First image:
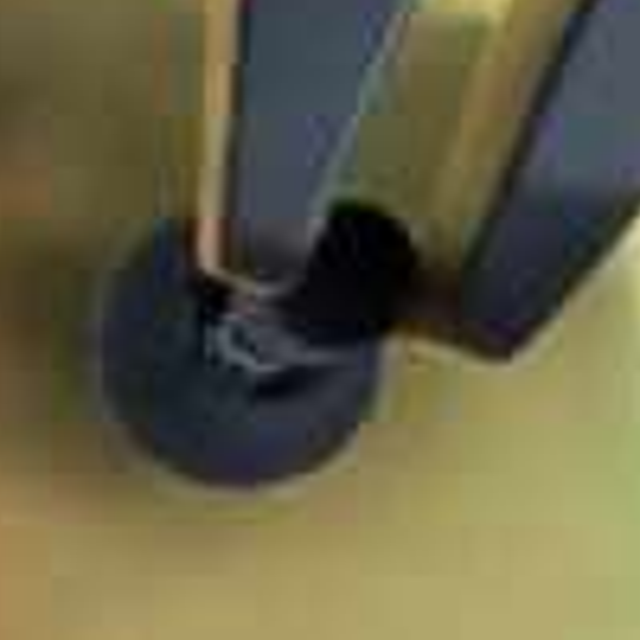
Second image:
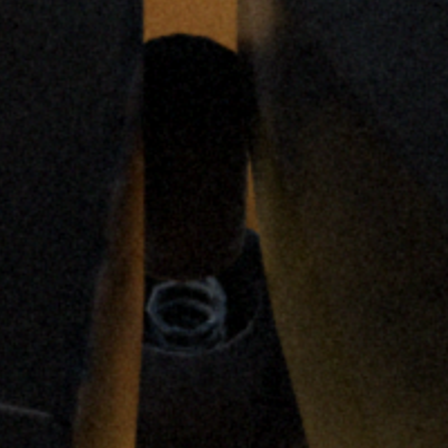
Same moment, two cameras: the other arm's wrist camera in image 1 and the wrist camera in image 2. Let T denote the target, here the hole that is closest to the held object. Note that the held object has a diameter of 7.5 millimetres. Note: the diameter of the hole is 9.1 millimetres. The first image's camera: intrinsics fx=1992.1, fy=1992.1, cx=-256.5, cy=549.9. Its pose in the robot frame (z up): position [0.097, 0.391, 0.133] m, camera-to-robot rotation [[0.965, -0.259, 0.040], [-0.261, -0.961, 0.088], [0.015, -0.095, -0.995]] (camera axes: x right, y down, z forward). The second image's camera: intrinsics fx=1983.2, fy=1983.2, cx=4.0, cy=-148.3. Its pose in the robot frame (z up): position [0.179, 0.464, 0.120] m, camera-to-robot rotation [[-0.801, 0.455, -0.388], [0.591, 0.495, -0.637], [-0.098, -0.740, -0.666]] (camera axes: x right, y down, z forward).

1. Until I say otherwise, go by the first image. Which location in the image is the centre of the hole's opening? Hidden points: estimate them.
(269, 321)
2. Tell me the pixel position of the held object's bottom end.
(301, 295)
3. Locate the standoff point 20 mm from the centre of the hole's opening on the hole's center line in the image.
(384, 234)
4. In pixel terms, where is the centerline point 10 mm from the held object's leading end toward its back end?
(334, 280)
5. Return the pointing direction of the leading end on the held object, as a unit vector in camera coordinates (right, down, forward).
[0.11, -0.05, 0.99]
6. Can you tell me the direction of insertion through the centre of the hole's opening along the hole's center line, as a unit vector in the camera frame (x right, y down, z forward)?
[-0.02, 0.10, 1.00]
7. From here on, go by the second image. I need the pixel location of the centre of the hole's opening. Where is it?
(185, 286)
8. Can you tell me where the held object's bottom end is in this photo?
(179, 240)
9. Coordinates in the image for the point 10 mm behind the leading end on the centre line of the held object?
(182, 107)
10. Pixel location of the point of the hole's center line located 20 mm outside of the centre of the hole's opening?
(172, 68)
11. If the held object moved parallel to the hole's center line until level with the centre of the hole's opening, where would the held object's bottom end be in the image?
(183, 292)
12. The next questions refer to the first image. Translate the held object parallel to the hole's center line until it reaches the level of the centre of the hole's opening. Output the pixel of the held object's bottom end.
(274, 315)
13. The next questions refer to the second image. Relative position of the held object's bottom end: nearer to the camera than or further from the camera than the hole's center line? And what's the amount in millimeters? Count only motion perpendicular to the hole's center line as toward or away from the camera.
0 mm
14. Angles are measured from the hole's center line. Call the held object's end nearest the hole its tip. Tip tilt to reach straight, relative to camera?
10° away from the camera.
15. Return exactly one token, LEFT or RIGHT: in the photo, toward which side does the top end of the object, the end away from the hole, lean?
RIGHT
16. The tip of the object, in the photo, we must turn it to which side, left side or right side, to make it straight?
right
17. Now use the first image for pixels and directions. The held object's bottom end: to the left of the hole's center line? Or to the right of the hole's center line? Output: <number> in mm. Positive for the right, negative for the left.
0
